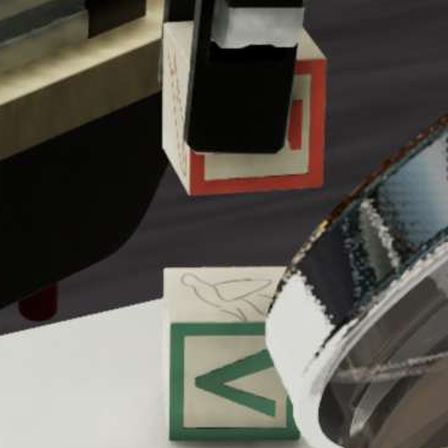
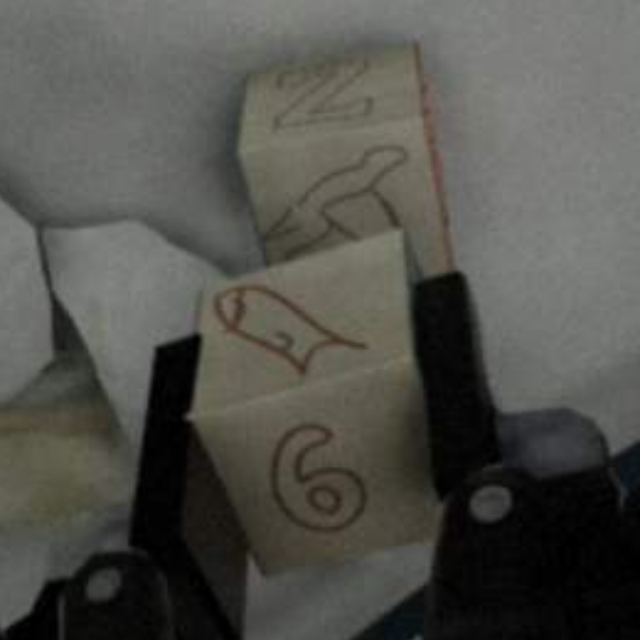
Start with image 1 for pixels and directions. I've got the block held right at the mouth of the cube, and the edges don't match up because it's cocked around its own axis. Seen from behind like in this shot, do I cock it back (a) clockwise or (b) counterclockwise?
a

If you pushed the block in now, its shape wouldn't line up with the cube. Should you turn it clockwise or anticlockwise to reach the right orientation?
Turn it clockwise.

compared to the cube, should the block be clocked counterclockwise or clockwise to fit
clockwise

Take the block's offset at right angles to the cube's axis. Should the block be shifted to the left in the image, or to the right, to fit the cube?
It should be shifted to the left.

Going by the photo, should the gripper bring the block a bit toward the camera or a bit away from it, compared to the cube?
A bit away from the camera, 1.7 mm.

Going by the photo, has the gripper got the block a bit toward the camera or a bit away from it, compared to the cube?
A bit toward the camera, 1.7 mm.

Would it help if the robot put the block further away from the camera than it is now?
Yes
